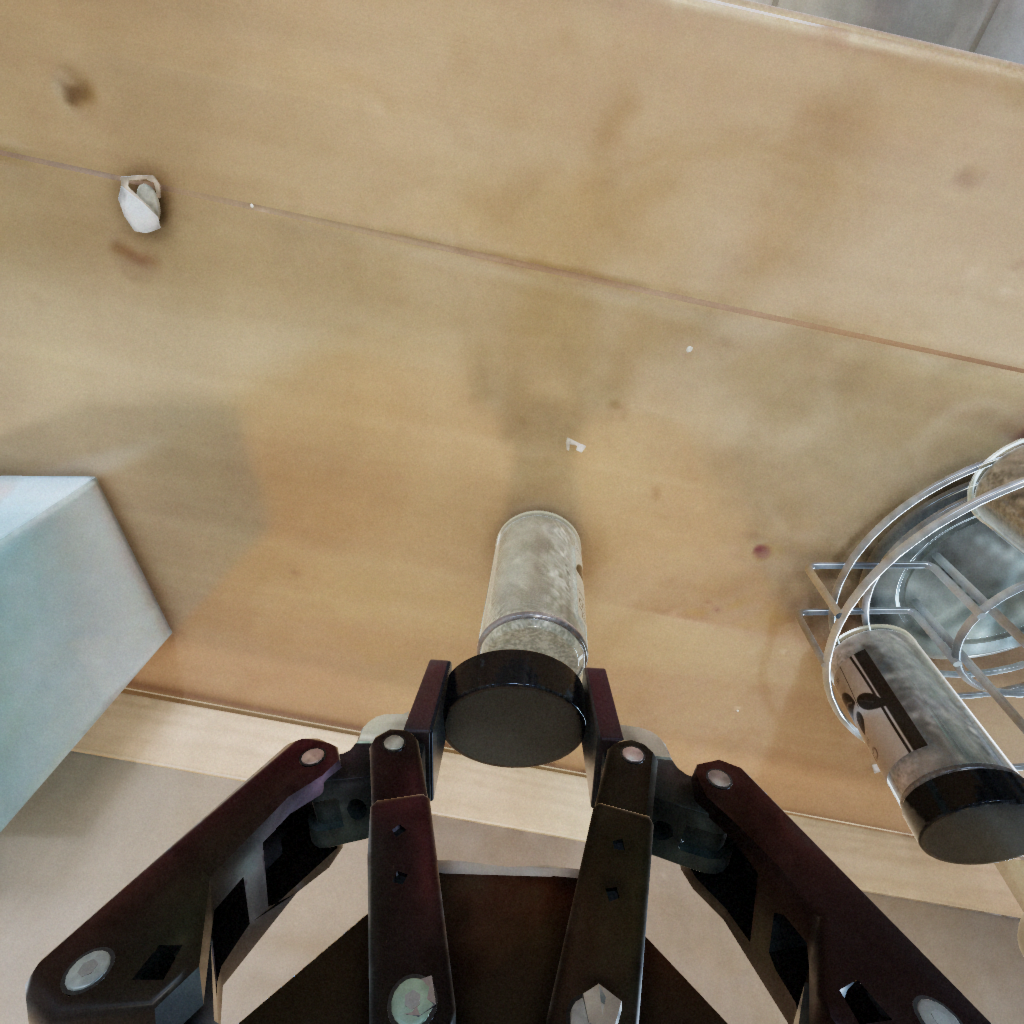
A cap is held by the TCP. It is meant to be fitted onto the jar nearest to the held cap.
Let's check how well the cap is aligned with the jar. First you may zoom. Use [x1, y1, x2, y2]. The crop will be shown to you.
[400, 510, 690, 800]
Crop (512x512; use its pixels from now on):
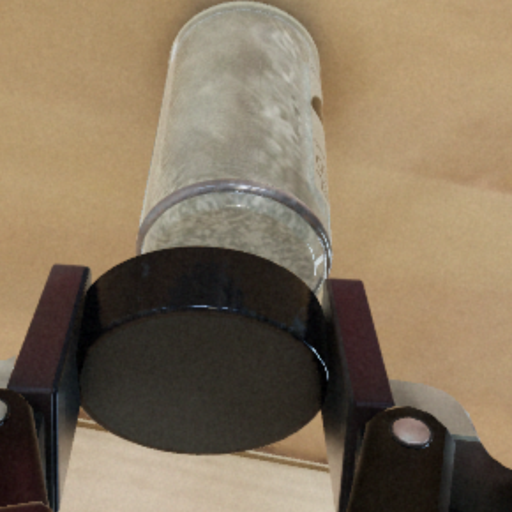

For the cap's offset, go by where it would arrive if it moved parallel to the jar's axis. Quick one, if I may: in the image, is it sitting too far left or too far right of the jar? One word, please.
left

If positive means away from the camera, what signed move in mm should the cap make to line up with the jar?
+15.7 mm

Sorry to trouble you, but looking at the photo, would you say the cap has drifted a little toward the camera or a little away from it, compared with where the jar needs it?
toward

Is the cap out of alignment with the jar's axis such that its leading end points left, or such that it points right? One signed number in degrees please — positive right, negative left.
-3

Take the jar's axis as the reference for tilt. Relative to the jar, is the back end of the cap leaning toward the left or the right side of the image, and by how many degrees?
Toward the right side, 3 degrees

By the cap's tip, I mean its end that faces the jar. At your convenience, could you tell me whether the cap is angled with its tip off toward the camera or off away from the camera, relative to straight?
Toward
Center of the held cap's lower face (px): (201, 325)
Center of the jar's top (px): (230, 299)
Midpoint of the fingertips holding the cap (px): (203, 309)
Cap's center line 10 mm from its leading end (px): (199, 376)
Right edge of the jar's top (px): (327, 308)
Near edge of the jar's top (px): (236, 229)
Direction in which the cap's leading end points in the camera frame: [0.03, -0.59, 0.81]
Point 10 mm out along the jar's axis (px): (228, 339)
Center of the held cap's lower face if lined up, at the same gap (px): (225, 384)
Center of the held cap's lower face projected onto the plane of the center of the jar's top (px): (208, 243)
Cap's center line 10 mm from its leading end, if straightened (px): (196, 373)
